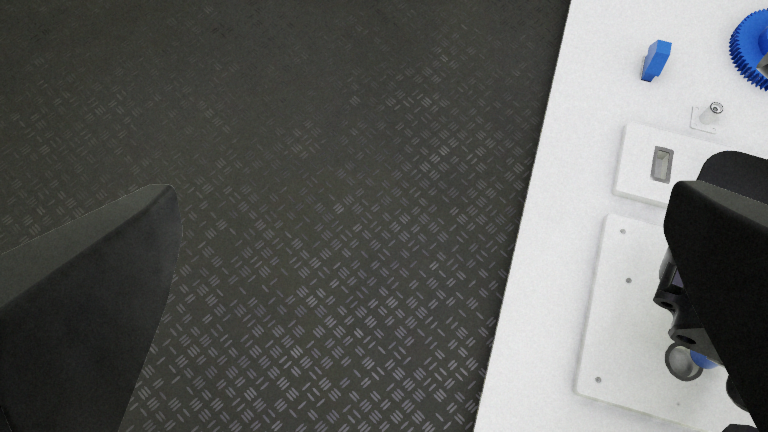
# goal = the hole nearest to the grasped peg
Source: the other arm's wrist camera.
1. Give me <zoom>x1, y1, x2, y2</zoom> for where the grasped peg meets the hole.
<zoom>640, 300, 740, 400</zoom>
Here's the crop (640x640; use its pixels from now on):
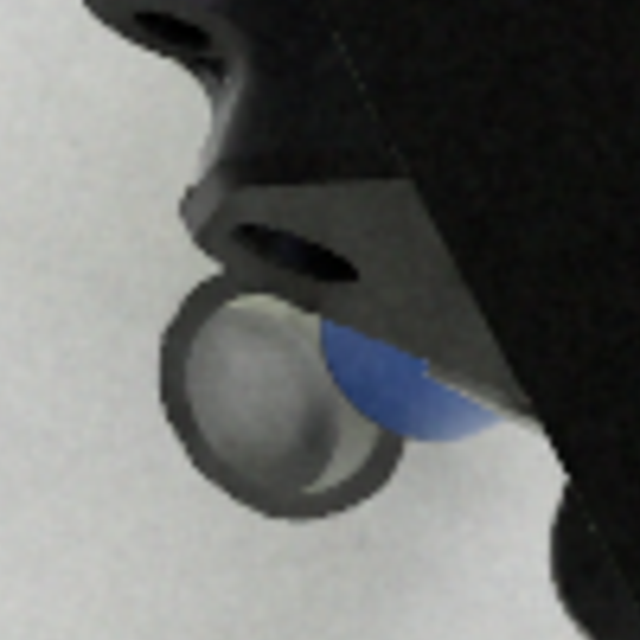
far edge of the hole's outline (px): (375, 366)
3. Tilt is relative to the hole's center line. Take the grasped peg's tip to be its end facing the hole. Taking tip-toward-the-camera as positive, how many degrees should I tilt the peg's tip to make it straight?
9.4 degrees
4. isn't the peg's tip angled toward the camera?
no
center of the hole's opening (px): (285, 392)
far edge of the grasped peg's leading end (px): (513, 319)
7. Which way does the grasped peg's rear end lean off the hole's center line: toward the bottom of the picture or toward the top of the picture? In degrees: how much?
up, 4.4 degrees
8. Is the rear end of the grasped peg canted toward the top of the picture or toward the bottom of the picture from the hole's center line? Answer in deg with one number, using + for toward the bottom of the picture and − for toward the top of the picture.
-4.4
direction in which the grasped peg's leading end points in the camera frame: [0.16, 0.37, 0.92]
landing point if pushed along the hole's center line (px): (369, 361)
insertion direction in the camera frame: [-0.01, 0.34, 0.94]
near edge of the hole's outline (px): (194, 418)
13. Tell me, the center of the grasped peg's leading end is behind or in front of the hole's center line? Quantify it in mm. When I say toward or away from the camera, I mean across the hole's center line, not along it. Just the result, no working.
behind, 8 mm
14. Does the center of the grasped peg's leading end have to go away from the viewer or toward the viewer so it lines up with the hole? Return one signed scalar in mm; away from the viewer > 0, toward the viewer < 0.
-8
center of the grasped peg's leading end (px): (420, 347)
